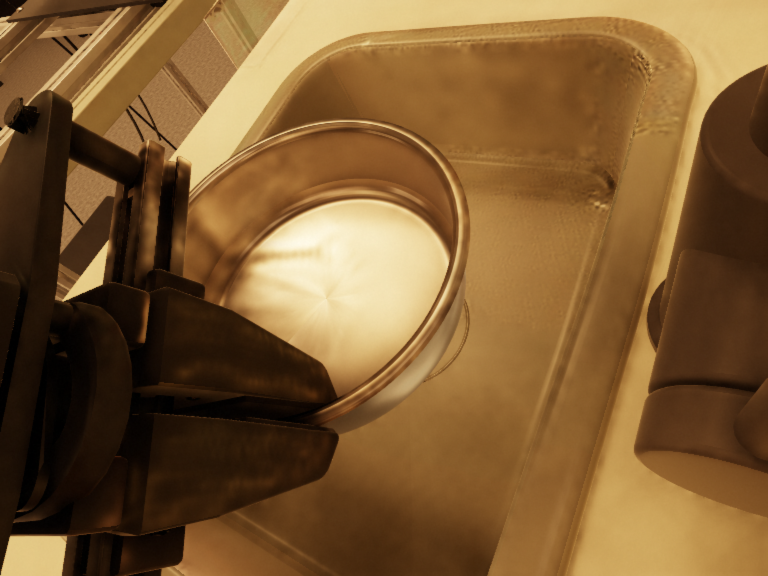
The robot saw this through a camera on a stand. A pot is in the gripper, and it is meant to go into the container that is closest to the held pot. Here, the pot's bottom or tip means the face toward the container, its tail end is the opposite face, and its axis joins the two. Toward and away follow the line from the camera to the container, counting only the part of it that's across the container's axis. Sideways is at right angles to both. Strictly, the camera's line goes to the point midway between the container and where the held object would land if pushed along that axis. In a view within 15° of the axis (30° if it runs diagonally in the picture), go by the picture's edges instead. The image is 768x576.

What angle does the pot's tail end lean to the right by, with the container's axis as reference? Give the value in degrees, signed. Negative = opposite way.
+1
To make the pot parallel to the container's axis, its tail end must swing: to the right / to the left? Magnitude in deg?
Left, 1°
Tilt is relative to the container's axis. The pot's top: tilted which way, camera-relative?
Toward the camera.
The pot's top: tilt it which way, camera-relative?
Away from the camera.
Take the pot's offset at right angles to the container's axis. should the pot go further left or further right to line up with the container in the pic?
further right
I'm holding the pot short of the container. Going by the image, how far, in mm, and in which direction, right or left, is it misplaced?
17.7 mm, left
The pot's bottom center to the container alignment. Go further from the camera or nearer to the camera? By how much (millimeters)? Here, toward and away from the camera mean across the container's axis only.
Further, 19.1 mm
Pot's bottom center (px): (328, 299)
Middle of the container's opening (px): (353, 245)
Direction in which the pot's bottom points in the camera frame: [0.31, 0.49, 0.81]
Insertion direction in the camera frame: [0.34, 0.50, 0.79]
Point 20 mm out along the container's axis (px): (328, 209)
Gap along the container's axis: 7.3 mm
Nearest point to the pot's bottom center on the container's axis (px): (344, 233)
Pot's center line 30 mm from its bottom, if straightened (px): (279, 245)
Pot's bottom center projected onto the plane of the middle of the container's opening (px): (337, 310)
